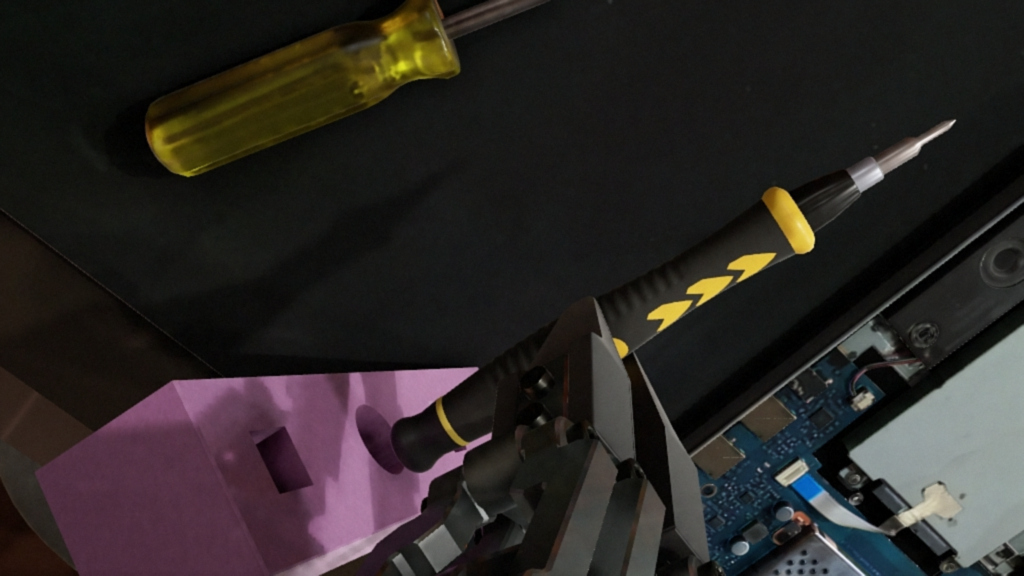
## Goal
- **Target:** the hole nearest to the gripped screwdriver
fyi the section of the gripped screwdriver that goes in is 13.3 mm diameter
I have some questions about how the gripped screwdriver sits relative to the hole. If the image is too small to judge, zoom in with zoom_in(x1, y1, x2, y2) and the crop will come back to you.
zoom_in(290, 350, 510, 570)
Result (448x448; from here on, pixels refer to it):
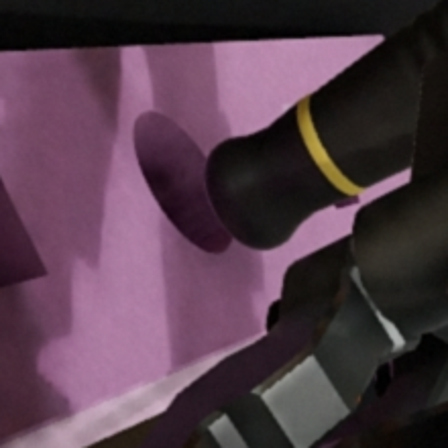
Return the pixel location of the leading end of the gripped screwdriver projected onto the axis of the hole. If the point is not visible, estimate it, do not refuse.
(219, 159)
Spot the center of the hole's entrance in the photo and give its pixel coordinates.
(183, 181)
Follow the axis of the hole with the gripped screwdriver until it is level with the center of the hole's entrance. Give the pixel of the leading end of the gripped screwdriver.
(192, 228)
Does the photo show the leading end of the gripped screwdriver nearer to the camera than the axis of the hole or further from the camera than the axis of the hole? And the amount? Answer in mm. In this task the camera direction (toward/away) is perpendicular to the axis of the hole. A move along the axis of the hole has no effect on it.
Nearer, 4.5 mm
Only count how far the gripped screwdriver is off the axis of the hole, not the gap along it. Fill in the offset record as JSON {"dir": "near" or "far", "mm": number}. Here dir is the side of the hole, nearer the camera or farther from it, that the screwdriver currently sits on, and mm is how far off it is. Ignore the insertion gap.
{"dir": "near", "mm": 4.5}
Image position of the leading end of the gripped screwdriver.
(229, 207)
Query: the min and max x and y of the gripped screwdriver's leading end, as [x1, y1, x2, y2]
[194, 157, 262, 257]
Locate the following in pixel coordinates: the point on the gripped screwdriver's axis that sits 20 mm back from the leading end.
(378, 117)
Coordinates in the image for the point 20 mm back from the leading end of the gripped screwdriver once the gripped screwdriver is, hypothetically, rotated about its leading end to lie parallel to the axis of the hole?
(378, 116)
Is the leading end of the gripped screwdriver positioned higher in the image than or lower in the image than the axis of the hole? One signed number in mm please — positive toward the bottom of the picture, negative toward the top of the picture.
+5.0
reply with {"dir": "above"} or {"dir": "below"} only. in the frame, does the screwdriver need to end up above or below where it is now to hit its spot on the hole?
{"dir": "above"}
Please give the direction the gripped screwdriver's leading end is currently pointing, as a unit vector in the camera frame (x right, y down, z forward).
[-0.82, 0.52, 0.23]
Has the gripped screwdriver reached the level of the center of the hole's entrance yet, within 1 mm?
No
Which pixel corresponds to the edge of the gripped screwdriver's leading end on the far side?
(247, 195)
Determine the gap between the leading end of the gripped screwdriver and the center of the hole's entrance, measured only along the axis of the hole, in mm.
5.0 mm
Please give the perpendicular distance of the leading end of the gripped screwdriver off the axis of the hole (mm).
6.7 mm
